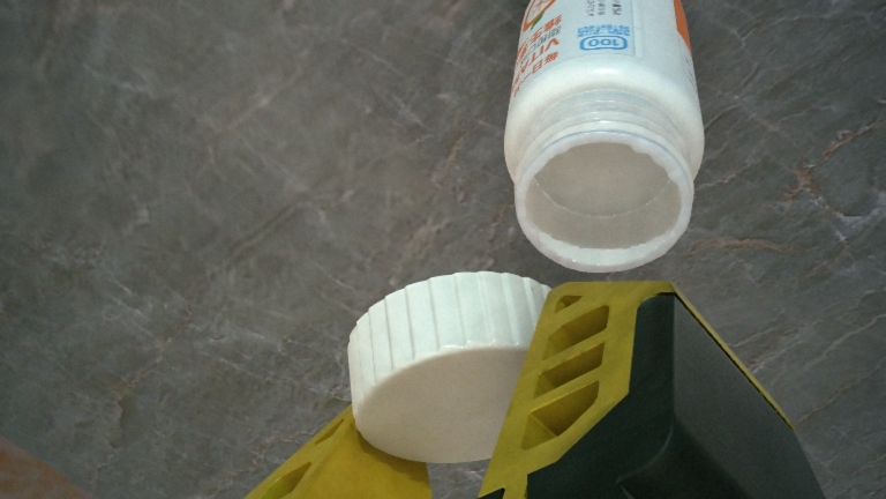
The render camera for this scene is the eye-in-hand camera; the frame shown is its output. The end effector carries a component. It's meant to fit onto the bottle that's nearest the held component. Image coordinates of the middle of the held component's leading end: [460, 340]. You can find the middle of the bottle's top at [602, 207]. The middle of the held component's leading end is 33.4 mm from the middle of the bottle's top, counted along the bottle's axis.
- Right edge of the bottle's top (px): [692, 214]
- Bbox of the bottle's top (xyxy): [514, 132, 692, 274]
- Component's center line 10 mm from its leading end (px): [468, 387]
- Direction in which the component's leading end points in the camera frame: [-0.12, -0.77, 0.62]
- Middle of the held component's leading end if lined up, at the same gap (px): [601, 320]
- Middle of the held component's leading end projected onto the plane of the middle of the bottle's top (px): [479, 229]
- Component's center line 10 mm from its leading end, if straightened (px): [454, 380]

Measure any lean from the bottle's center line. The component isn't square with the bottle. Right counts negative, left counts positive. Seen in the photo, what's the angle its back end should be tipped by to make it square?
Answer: 14.5°

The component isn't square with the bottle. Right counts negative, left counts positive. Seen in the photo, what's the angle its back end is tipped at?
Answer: -14.5°

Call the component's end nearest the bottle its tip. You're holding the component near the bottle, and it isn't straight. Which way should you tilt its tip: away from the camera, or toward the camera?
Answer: away

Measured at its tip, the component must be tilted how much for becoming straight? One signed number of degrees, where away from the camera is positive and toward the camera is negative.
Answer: +11.8°

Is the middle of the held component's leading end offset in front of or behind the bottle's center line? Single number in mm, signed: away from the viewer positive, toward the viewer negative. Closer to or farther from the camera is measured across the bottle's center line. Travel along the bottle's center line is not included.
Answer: +8.4

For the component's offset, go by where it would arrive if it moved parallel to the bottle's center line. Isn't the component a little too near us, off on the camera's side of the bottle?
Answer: No
